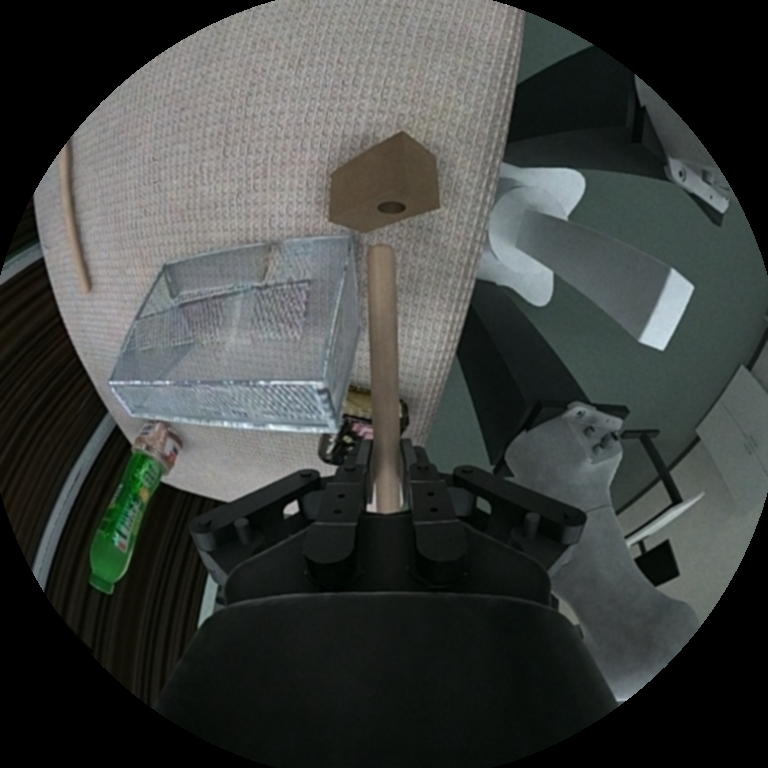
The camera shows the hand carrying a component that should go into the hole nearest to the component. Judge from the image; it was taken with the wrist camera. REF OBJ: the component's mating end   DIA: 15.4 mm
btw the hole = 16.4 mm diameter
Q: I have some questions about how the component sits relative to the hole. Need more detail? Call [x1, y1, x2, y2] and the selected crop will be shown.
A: [280, 170, 450, 340]
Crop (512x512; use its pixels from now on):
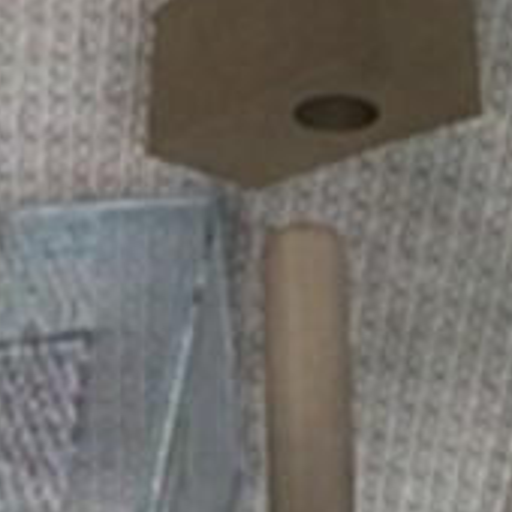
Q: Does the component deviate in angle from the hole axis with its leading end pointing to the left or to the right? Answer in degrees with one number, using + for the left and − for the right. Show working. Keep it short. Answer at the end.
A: Leading end at x=303, y=228
30 mm back along its center line: x=308, y=388
If it were straight, that would be at x=303, y=388
The difference has a component of 4.6 px to the right
At about 5.75 px/mm, that's 4.6 / 5.75 = 0.8 mm
Its rear end leans asin(0.8 / 30) = 2° that way, so its leading end points to the left
So: 2
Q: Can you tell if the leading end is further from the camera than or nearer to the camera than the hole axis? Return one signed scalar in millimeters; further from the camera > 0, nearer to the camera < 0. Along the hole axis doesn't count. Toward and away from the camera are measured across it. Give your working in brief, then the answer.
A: Leading end at x=303, y=228, hole at x=336, y=114
Gap along the axis ≈ 26.4 mm
Pushed straight in, it lands at x=303, y=103
Its miss has a component of 10.8 px nearer to the camera
Scale that way ≈ 2.37 px/mm
Offset = 10.8 / 2.37 = 4.6 mm
So: -4.6
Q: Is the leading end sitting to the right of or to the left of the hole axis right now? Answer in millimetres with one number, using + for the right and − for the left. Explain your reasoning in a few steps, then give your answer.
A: Leading end at x=303, y=228, hole at x=336, y=114
Gap along the axis ≈ 26.4 mm
Pushed straight in, it lands at x=303, y=103
Its miss has a component of 33.1 px to the left
Scale that way ≈ 5.32 px/mm
Offset = 33.1 / 5.32 = 6.2 mm
So: -6.2
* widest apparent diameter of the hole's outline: 86 px
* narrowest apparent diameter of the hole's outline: 38 px
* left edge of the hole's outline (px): x=292, y=114
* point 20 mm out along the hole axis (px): x=337, y=205
